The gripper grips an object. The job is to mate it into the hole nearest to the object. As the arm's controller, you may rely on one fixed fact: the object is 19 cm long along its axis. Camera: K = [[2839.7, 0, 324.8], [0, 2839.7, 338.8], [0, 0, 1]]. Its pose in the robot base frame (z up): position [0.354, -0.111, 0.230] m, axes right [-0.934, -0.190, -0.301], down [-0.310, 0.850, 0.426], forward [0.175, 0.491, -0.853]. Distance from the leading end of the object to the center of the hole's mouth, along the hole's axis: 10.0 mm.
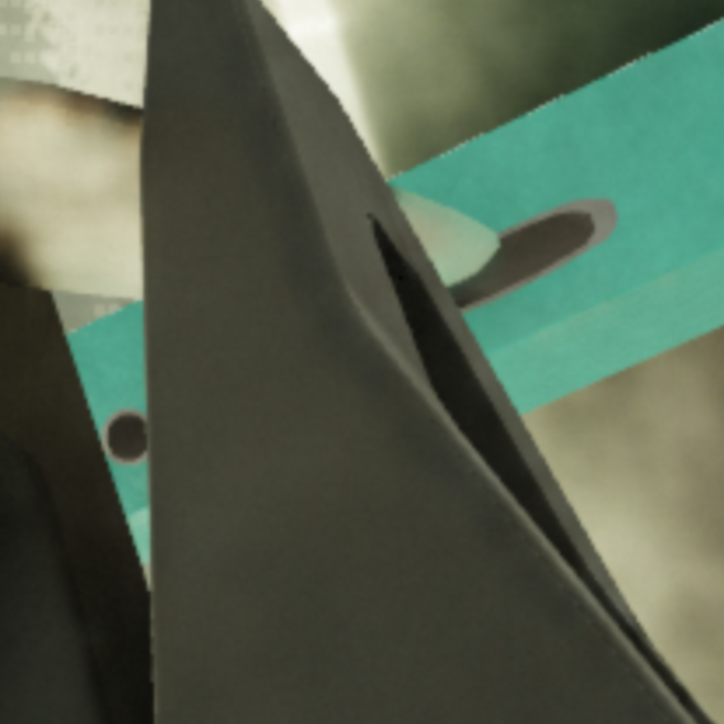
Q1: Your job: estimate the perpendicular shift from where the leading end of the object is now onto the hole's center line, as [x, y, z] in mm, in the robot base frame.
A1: [-0.1, -1.6, -0.8]
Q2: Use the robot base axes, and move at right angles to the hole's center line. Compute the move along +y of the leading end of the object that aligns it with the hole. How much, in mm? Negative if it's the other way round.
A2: -2
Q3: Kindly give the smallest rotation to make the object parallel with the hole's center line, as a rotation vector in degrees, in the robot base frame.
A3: [0, 0, 0]
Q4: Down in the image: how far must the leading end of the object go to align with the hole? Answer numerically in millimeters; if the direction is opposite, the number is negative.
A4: -2
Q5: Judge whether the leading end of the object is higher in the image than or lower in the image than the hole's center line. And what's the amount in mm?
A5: 2 mm lower
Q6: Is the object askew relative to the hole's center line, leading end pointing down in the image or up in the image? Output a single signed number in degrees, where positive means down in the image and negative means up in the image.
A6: 0.3
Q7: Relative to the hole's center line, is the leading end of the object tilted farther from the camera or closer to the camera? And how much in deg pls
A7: 0.2 degrees farther
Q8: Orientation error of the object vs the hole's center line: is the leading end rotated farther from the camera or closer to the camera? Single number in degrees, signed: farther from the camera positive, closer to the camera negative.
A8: 0.2
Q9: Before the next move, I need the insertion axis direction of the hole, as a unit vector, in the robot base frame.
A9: [-0.17, 0.44, -0.88]
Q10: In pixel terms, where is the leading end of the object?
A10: (444, 280)
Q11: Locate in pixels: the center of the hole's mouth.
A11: (494, 267)
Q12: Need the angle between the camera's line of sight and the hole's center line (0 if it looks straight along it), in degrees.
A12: 16.9
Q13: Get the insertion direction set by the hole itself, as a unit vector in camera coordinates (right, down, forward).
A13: [0.34, 0.05, 0.94]
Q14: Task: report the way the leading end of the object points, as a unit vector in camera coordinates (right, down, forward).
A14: [0.33, 0.05, 0.94]
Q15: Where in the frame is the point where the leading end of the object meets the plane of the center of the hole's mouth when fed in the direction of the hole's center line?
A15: (485, 290)
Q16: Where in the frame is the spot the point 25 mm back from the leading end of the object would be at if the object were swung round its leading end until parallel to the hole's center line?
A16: (319, 252)
